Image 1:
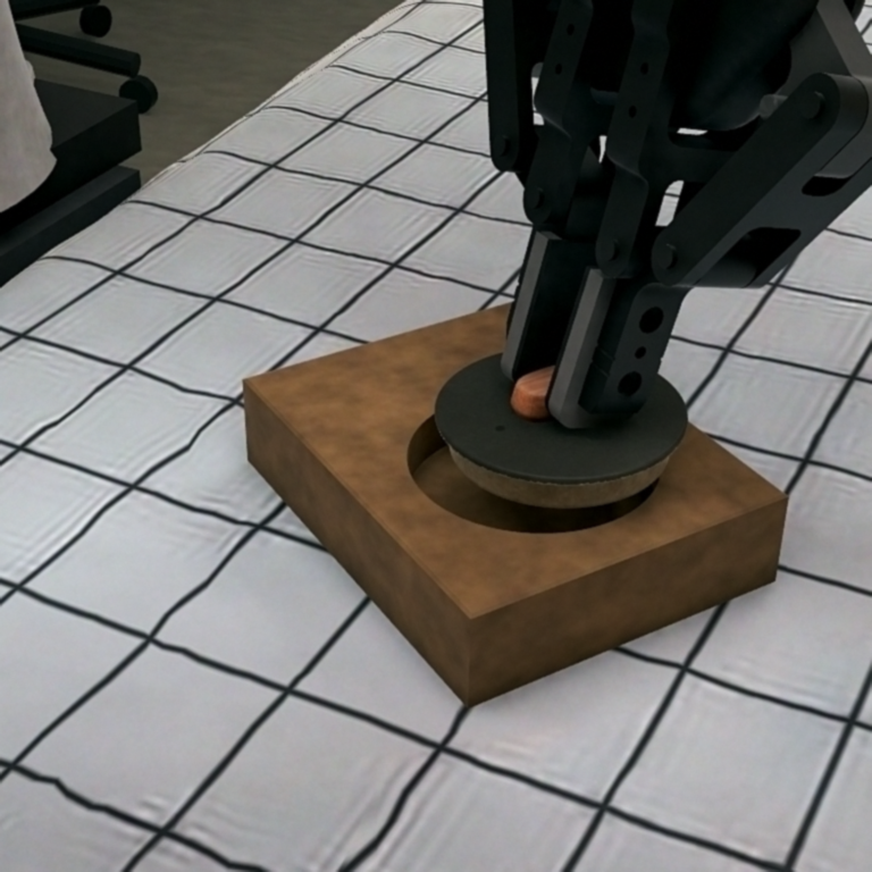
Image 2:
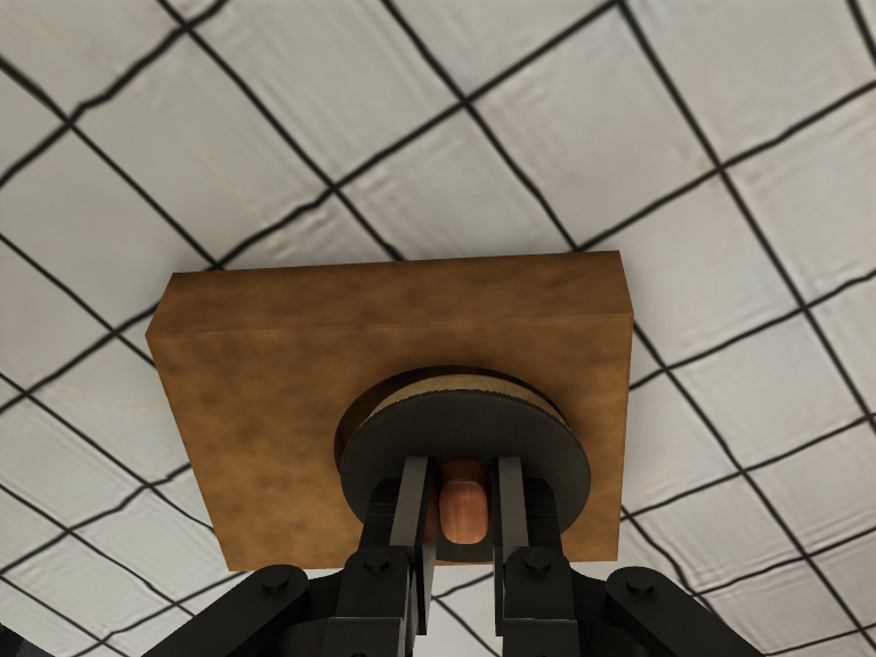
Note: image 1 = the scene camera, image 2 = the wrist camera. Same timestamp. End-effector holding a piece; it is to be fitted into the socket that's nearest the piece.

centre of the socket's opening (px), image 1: [533, 457]
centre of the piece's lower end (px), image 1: [558, 447]
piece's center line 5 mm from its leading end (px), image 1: [559, 429]
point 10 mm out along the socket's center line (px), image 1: [535, 422]
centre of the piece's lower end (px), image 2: [465, 451]
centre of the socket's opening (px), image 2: [453, 456]
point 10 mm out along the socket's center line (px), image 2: [453, 486]
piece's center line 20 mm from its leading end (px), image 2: [463, 514]
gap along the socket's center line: 3.1 mm
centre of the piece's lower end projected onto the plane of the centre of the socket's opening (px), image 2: [465, 442]
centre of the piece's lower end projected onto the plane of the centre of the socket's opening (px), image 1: [558, 458]
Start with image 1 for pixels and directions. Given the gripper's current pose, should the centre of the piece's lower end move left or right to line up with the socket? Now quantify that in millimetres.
left, 5.9 mm
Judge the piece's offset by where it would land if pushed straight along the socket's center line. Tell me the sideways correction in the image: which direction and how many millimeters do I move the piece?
Left, 5.9 mm
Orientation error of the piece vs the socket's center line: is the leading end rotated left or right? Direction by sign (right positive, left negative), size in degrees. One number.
+1
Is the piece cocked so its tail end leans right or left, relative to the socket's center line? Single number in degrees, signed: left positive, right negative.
+1
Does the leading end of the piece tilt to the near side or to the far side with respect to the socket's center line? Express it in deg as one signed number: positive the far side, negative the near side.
-1
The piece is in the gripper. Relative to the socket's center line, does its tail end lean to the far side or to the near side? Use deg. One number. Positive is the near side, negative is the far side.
-1
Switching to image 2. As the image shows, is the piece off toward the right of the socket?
Yes
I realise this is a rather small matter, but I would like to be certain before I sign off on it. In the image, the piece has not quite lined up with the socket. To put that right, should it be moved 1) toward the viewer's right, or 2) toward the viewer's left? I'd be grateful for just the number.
2
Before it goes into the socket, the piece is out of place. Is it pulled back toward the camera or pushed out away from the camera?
Pulled back
